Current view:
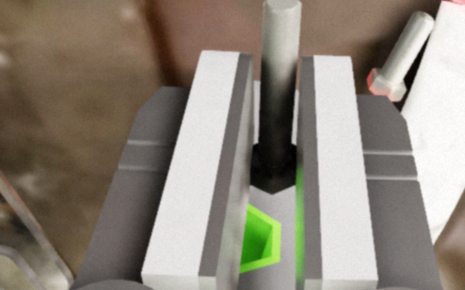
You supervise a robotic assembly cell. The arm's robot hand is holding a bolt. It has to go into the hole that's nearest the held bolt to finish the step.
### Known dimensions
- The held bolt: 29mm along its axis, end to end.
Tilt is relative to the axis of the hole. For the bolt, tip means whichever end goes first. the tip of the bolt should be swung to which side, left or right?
left
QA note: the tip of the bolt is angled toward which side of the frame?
Right
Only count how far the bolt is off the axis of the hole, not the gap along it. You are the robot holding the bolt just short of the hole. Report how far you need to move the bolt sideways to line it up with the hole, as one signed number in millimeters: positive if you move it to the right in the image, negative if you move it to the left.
-2 mm
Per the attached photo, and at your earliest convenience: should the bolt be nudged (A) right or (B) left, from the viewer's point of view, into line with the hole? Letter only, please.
B
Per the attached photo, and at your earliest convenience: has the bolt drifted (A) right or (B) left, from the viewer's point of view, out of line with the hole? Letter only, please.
A
